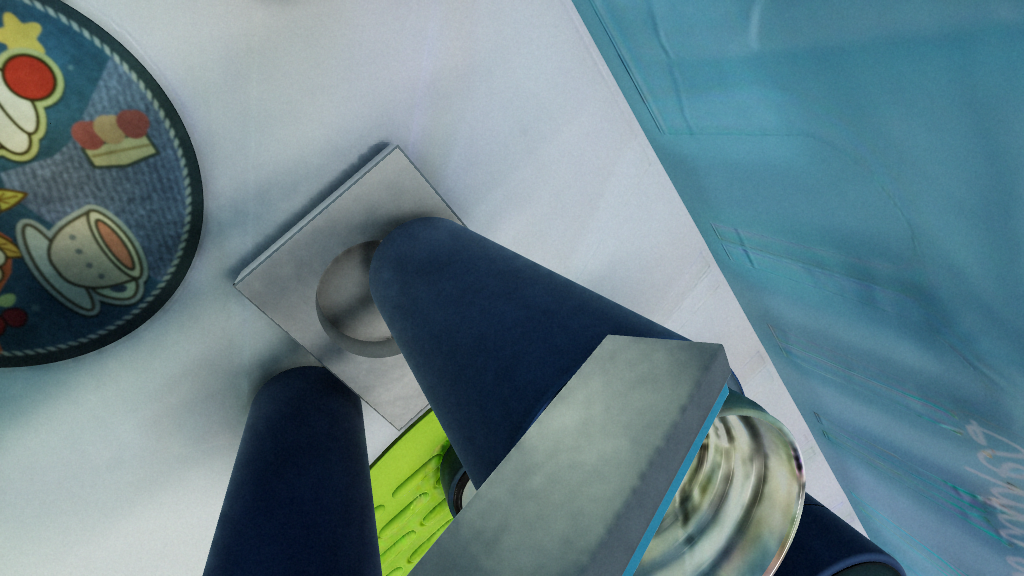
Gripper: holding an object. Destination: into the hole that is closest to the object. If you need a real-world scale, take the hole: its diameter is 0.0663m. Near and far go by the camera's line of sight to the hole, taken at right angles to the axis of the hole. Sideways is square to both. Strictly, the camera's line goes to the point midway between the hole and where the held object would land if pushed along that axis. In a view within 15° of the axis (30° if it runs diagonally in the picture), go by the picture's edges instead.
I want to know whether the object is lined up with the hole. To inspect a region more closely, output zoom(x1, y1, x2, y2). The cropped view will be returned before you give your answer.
zoom(220, 70, 630, 480)
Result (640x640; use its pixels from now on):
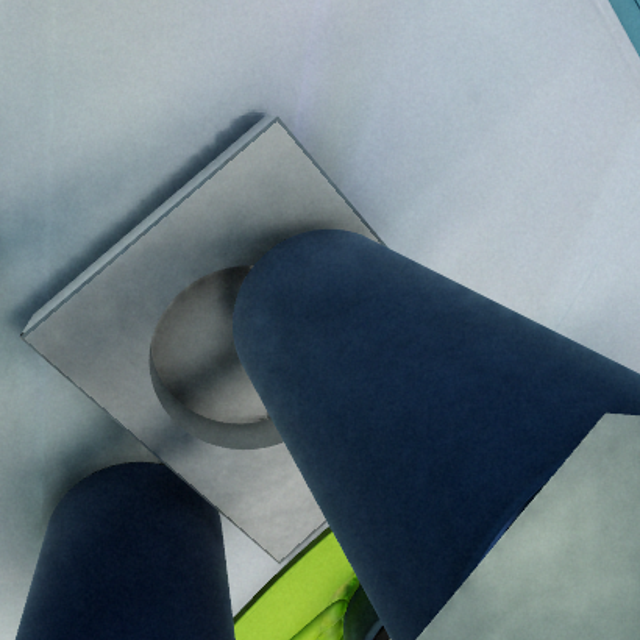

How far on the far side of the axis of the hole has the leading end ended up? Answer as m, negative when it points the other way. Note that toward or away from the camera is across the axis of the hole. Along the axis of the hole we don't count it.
-0.0036

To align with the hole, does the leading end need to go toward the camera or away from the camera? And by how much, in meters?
away, 0.0036 m

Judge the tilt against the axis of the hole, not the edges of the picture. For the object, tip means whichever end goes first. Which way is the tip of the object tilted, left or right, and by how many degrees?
Left, 4 degrees

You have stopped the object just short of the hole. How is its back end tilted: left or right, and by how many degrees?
Right, 4°
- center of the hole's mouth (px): (251, 360)
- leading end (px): (326, 320)
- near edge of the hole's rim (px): (207, 274)
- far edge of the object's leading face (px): (361, 396)
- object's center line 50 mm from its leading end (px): (368, 360)
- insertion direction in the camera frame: [-0.31, -0.27, 0.91]
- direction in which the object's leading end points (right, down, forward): [-0.38, -0.25, 0.89]
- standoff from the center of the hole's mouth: 0.0073 m
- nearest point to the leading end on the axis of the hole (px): (253, 366)
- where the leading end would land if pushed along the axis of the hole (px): (322, 315)
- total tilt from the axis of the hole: 4 degrees
